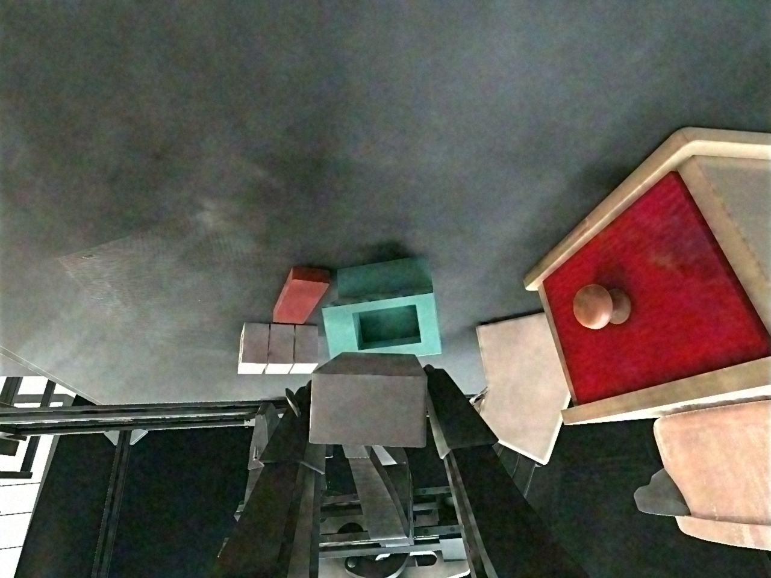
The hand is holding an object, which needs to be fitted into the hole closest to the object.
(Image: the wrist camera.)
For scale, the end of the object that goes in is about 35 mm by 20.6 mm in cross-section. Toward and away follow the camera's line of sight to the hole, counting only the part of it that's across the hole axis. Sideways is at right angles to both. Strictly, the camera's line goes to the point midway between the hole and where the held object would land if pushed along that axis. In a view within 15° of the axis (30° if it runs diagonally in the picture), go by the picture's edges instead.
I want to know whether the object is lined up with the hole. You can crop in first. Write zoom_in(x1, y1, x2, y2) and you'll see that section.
zoom_in(250, 310, 500, 560)
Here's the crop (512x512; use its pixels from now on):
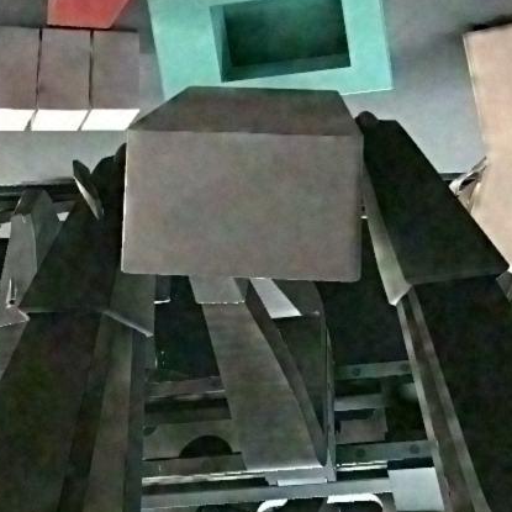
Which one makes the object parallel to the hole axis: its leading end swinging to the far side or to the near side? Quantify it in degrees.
Near side, 11.8°
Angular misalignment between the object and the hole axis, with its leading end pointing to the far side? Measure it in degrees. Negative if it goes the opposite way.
+11.8
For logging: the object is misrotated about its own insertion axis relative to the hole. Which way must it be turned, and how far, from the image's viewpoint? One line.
counterclockwise 9.8 degrees
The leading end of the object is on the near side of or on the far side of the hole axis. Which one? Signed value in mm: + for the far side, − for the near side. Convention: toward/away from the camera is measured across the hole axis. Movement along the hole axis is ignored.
+15.6
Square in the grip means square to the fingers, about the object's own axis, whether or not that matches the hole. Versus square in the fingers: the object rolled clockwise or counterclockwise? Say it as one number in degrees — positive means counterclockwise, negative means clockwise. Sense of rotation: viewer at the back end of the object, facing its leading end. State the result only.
-9.7
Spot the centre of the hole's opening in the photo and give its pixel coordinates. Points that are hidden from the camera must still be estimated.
[279, 36]
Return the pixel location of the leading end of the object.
[262, 132]
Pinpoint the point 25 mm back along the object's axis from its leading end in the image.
[256, 151]
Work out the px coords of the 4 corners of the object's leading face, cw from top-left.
[189, 85], [337, 90], [335, 179], [186, 174]
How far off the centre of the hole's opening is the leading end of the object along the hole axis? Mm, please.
Hard to tell when looking along the axis: roughly 15 to 37 mm. A side view would settle it.
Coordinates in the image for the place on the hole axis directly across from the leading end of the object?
[265, 62]
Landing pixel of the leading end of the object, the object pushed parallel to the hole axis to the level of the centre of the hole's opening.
[276, 96]
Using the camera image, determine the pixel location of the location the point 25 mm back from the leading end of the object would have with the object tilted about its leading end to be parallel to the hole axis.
[245, 173]
